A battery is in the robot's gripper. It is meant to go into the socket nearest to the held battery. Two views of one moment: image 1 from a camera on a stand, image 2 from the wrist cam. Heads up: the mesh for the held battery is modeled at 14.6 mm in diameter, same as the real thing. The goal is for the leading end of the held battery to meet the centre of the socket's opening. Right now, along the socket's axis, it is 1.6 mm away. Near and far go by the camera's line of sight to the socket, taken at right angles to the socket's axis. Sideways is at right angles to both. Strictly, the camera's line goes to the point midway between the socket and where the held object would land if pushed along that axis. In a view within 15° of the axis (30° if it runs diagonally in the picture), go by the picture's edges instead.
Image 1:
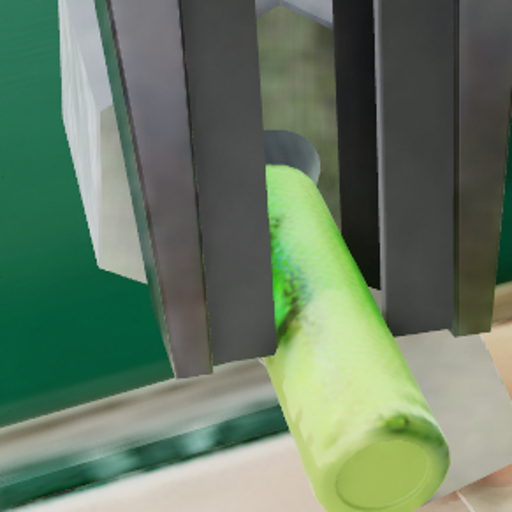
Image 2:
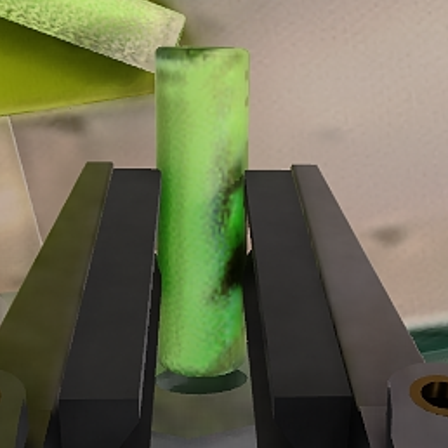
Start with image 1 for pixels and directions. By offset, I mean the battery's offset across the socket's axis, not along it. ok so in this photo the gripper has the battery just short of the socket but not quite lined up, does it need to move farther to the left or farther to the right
farther to the right
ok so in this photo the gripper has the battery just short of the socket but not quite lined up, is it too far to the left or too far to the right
too far to the left
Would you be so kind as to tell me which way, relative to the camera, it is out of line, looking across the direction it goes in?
Away from the camera
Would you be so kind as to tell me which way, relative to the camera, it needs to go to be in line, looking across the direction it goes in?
Toward the camera
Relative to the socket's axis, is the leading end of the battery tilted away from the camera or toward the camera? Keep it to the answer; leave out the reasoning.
Away
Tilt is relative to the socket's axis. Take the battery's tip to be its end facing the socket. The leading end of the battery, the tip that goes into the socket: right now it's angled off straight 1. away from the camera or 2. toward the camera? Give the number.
1
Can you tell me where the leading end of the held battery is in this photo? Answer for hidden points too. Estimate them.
(266, 208)
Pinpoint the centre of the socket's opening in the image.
(264, 177)
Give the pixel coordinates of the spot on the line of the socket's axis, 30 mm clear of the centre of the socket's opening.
(328, 324)
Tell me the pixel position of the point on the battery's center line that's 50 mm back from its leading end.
(378, 463)
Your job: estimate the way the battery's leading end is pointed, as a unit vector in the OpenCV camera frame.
[-0.13, -0.59, 0.80]
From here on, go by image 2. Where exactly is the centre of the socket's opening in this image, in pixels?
(200, 378)
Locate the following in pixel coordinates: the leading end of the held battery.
(201, 361)
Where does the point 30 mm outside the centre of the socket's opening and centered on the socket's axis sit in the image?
(198, 197)
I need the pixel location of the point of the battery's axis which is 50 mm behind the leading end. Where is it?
(202, 60)
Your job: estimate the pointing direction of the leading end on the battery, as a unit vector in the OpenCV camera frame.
[-0.02, 0.98, 0.22]
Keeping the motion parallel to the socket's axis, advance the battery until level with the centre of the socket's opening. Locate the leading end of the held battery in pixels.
(202, 371)
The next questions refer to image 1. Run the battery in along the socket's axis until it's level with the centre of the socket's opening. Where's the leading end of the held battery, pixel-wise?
(263, 201)
